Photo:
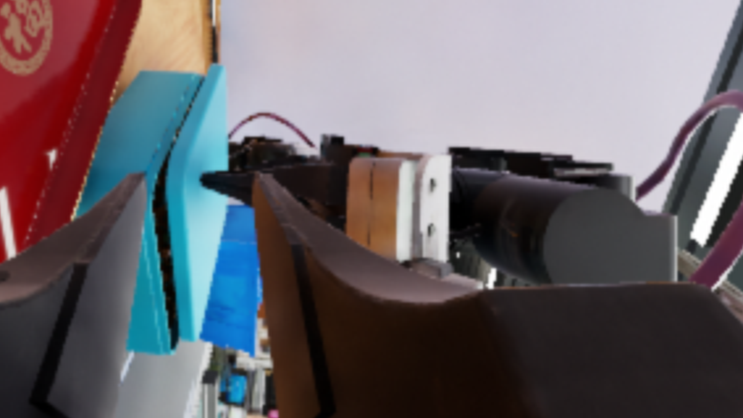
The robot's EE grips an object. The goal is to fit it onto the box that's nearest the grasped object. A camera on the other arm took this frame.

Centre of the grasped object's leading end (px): (199, 190)
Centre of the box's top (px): (190, 203)
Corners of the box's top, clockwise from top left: (206, 66), (212, 209), (171, 366), (148, 192)
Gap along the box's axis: 5.1 mm
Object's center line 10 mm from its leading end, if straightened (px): (210, 191)
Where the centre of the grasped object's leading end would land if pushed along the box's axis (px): (193, 190)
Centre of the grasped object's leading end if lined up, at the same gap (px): (196, 204)
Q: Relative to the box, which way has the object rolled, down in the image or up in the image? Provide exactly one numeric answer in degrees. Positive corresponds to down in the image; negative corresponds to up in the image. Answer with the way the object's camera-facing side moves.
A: -2
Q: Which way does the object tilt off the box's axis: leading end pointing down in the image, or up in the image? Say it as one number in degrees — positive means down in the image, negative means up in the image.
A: 0
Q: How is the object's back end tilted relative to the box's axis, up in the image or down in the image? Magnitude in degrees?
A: 0°
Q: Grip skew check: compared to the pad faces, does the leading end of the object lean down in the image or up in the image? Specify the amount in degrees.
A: Can't tell exactly from this view: probably between 18° up and 26° down. A closer look or another angle would help.
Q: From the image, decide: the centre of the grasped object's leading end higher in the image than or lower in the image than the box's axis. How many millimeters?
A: Unclear from this view: probably between 17.0 mm higher and 7.0 mm higher. A closer look or another angle would help.
